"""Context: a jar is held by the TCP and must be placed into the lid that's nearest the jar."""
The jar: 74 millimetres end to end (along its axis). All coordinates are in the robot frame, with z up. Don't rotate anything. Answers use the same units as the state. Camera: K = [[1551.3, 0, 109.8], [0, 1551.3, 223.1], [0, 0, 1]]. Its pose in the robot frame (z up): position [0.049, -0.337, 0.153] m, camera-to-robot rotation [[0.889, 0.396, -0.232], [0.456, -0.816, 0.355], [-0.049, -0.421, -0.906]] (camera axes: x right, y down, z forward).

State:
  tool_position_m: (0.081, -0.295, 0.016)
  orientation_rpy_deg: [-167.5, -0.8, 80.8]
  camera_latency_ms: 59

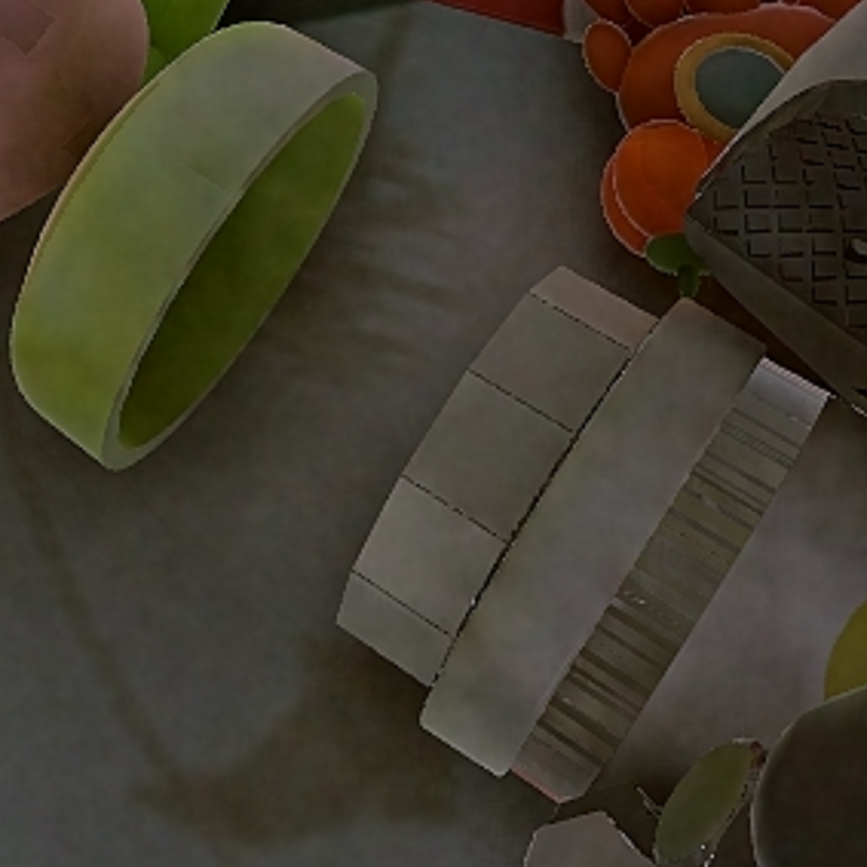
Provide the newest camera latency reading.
59 ms
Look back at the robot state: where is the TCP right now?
(0.081, -0.295, 0.016)
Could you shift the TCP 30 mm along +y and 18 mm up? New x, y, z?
(0.081, -0.265, 0.034)
